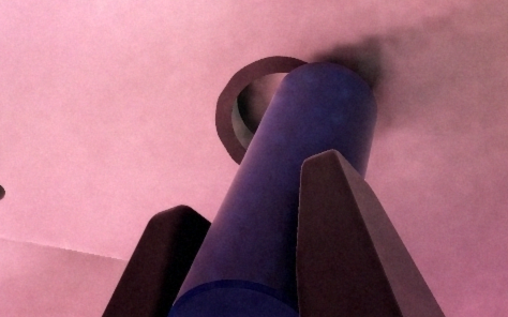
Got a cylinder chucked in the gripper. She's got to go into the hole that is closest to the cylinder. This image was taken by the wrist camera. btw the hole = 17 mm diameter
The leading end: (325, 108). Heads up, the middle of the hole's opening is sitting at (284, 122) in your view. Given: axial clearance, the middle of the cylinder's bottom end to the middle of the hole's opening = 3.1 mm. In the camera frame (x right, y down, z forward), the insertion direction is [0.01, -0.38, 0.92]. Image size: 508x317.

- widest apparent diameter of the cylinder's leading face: 105 px
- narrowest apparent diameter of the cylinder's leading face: 91 px
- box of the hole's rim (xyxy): [230, 73, 338, 169]
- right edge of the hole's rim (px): (338, 129)
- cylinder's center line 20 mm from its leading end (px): (300, 179)
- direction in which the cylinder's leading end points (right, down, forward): [0.14, -0.41, 0.90]
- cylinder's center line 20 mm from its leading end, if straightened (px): (320, 176)
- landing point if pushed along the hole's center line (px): (326, 99)

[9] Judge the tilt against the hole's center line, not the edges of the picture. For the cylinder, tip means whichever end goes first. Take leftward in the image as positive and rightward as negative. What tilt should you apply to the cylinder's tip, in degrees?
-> 7°

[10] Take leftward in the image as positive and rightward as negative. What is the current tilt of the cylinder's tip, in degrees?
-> -7°

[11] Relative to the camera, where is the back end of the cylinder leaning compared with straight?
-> Away from the camera

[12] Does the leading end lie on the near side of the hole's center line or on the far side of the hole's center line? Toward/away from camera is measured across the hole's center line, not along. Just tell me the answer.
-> near side
